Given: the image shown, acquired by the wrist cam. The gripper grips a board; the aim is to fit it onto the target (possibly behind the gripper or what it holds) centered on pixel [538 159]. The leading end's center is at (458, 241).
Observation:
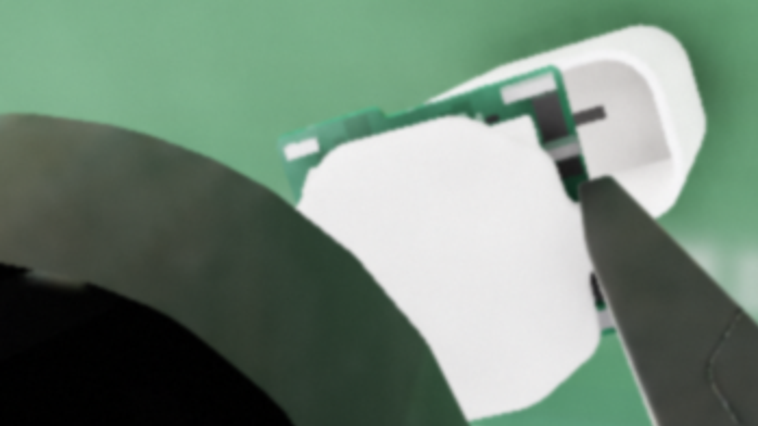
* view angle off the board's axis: 23°
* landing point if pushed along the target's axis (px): (525, 178)
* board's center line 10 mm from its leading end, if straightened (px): (433, 264)
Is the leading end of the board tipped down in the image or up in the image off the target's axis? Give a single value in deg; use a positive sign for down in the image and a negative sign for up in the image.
-7
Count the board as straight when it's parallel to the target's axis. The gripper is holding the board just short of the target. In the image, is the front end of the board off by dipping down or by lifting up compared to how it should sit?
up
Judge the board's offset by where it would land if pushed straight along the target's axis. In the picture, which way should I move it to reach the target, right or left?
right
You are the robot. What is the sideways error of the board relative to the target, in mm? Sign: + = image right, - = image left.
-2.0 mm
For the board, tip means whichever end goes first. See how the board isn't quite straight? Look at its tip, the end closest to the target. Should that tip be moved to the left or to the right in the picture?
Right
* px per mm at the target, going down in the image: 6.3
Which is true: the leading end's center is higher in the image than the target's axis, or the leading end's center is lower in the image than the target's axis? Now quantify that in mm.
3.1 mm lower
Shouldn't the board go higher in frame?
Yes
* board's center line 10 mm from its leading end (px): (452, 275)
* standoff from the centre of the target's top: 36.8 mm
